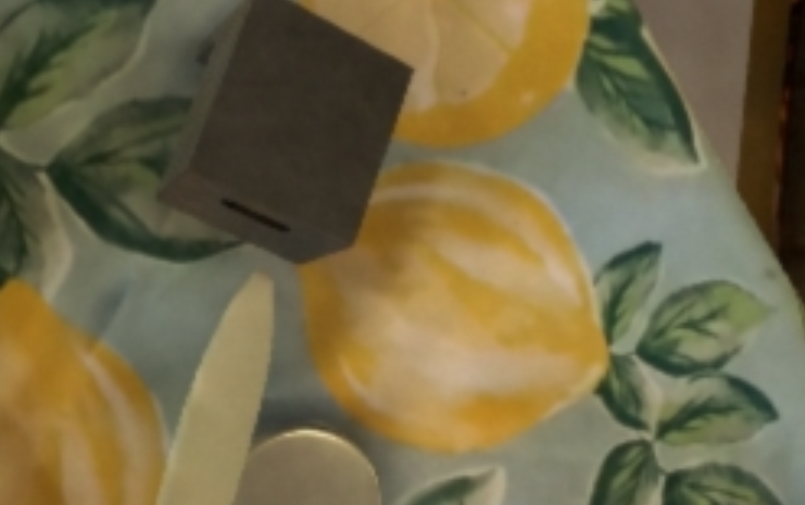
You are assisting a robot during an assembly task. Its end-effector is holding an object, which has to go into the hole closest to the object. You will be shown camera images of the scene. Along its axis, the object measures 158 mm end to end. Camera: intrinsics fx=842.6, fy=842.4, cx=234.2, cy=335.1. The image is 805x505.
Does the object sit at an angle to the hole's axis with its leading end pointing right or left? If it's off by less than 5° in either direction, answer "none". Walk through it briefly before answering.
Leading end at (263,270)
30 mm back along its center line: (214,433)
If it were straight, that would be at (204,434)
The difference has a component of 9.0 px right
At about 6.04 px/mm, that's 9.0 / 6.04 = 1.5 mm
Its back end leans asin(1.5 / 30) = 3° that way, so its leading end points left
So: none

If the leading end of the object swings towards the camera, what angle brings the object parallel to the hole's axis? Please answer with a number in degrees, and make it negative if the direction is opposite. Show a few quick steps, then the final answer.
If it were straight, the object would be seen about 76° from end-on
It's seen about 67° from end-on
Its back end leans 76 - 67 = 9° closer to the camera, so its leading end points farther from the camera
So: +9

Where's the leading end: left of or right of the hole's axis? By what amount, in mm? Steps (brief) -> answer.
Leading end at (263,270), hole at (255,216)
Gap along the axis ≈ 7.7 mm
Pushed straight in, it lands at (277,231)
Its miss has a component of 26.2 px right
Scale that way ≈ 5.77 px/mm
Offset = 26.2 / 5.77 = 4.5 mm
So: 4.5 mm right

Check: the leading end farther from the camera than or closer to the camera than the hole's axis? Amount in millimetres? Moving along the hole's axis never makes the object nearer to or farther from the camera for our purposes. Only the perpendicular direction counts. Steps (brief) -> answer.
Leading end at (263,270), hole at (255,216)
Gap along the axis ≈ 7.7 mm
Pushed straight in, it lands at (277,231)
Its miss has a component of 6.2 px farther from the camera
Scale that way ≈ 1.72 px/mm
Offset = 6.2 / 1.72 = 3.6 mm
So: 3.6 mm farther
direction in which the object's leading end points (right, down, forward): [0.28, -0.91, 0.31]
